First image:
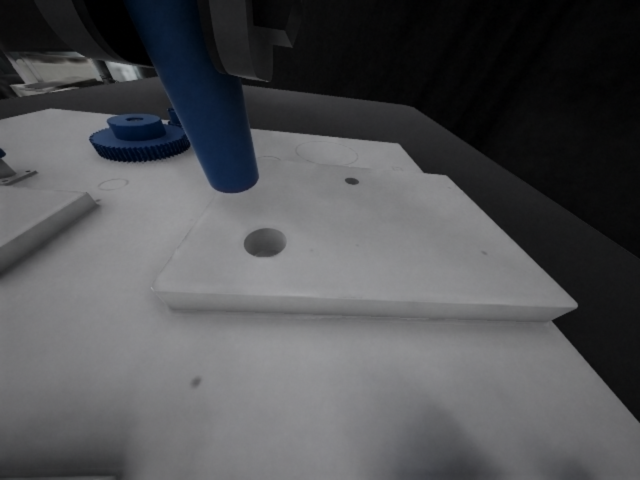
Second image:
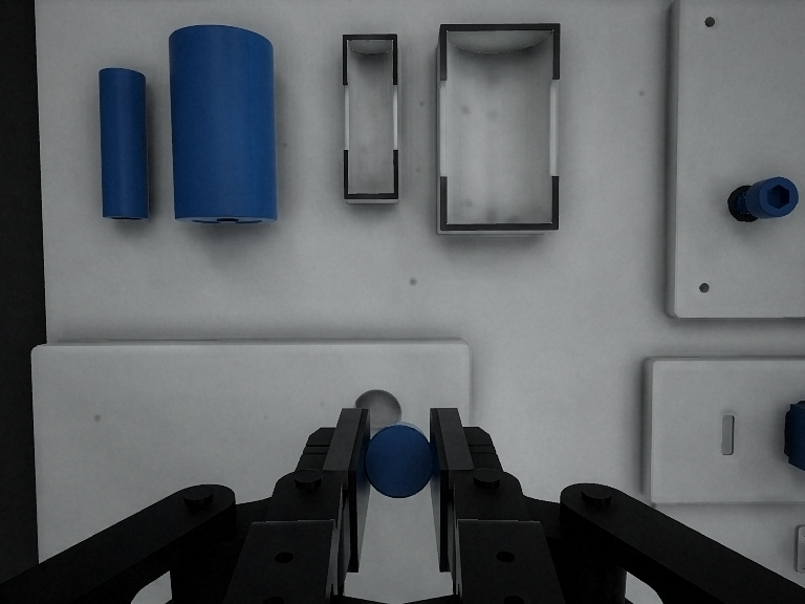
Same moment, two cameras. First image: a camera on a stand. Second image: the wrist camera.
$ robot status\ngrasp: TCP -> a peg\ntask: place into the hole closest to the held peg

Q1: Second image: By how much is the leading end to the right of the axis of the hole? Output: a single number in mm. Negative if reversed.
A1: 8.9
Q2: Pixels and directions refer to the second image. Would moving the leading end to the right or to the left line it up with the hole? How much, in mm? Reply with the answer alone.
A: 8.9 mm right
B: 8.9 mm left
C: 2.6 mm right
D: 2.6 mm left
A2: B
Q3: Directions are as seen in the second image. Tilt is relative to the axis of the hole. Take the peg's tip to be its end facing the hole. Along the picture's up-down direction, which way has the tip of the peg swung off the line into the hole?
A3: Downward
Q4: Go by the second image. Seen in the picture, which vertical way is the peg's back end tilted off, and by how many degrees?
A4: Up, 13°
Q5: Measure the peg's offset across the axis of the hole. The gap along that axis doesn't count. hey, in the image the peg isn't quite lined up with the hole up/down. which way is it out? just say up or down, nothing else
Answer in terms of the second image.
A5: down
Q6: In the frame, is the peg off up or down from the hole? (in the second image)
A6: down
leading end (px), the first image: (234, 177)
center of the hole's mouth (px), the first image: (265, 241)
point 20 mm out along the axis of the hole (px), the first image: (260, 199)
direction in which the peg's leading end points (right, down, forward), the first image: [-0.10, 0.54, 0.84]
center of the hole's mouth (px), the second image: (376, 414)
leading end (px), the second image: (402, 448)
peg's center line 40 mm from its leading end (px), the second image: (399, 458)
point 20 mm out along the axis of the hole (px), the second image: (373, 429)
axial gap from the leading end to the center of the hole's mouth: 24.8 mm
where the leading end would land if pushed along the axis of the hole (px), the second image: (402, 427)
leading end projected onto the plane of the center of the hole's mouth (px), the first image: (246, 232)
